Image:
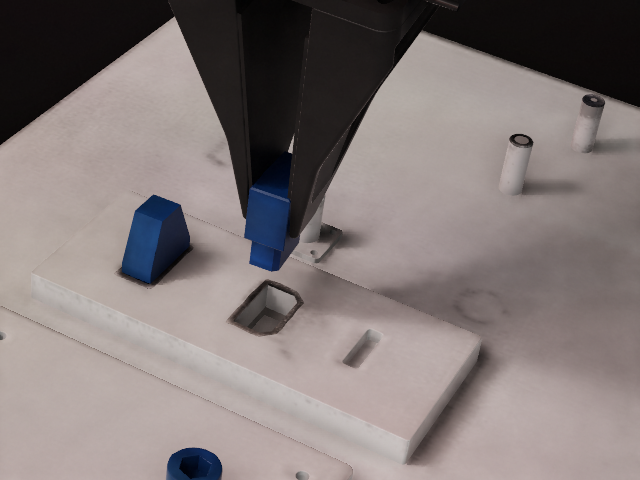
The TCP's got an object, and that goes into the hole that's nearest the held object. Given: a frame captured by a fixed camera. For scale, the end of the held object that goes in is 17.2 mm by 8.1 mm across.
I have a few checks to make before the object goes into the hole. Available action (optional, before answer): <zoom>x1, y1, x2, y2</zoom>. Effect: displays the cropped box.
<zoom>170, 140, 420, 390</zoom>
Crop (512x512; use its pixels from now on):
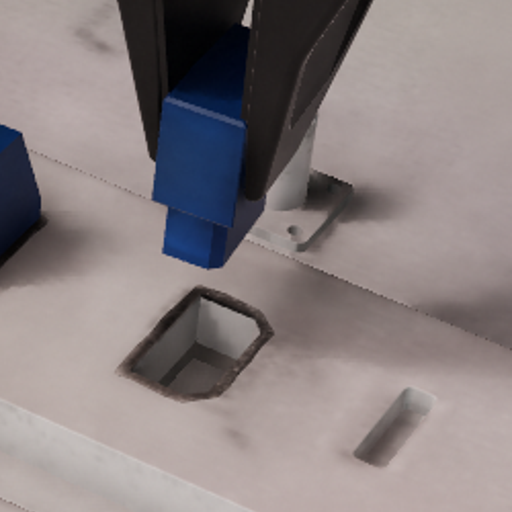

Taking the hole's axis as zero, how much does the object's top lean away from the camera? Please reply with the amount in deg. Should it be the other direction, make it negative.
0

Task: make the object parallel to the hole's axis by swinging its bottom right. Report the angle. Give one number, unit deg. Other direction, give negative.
0

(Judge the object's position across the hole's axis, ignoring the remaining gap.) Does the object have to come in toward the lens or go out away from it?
in

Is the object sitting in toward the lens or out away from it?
out

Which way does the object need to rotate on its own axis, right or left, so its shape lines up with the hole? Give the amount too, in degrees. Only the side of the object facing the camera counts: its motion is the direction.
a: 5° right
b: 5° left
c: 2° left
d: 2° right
b

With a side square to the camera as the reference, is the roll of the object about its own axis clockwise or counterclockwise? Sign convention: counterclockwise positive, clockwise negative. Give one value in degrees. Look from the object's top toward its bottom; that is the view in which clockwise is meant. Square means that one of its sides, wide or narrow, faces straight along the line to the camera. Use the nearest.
-19

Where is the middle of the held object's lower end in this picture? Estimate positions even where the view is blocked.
x=215, y=228

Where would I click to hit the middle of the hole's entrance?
x=200, y=346

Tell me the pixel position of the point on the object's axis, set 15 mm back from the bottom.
x=227, y=138

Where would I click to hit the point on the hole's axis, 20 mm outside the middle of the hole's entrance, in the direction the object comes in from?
x=216, y=229

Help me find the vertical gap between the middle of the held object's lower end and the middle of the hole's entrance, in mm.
13.7

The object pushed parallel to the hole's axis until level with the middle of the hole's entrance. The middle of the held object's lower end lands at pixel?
x=205, y=307

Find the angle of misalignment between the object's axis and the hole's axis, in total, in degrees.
1
